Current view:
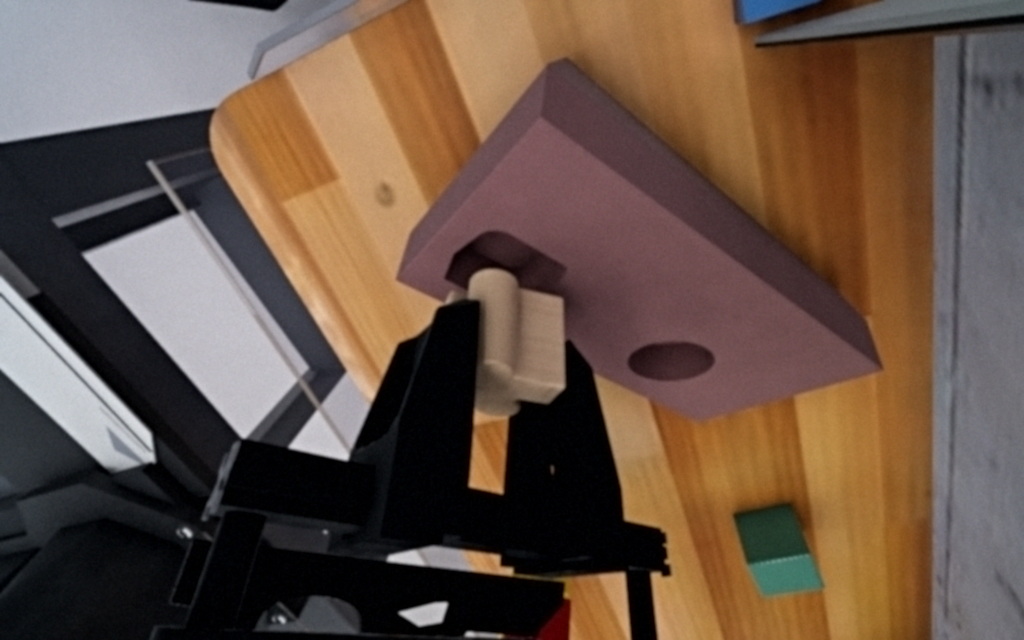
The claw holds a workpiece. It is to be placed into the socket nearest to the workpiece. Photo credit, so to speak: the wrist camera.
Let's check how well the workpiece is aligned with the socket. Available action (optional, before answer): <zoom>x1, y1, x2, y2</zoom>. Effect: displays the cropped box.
<zoom>370, 180, 630, 440</zoom>
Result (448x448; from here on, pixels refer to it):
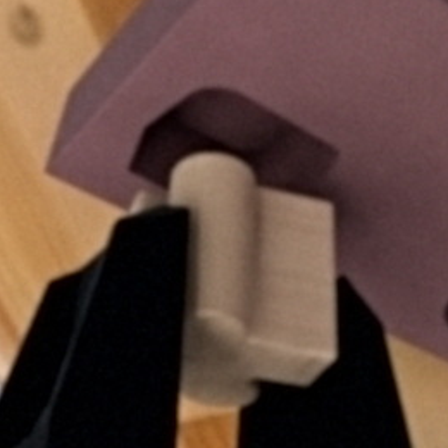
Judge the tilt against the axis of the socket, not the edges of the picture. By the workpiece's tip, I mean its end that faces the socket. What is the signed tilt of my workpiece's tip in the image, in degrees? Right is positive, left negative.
-4°
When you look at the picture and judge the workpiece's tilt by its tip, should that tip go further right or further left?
The tip should go further right.
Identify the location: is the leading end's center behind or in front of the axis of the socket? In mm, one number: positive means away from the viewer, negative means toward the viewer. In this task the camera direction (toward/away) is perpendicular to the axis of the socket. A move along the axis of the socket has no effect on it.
1.6
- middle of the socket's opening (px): (229, 161)
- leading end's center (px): (223, 215)
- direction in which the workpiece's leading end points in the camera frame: [0.04, -0.84, 0.54]
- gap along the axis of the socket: 9.7 mm
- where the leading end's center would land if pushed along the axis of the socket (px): (231, 167)
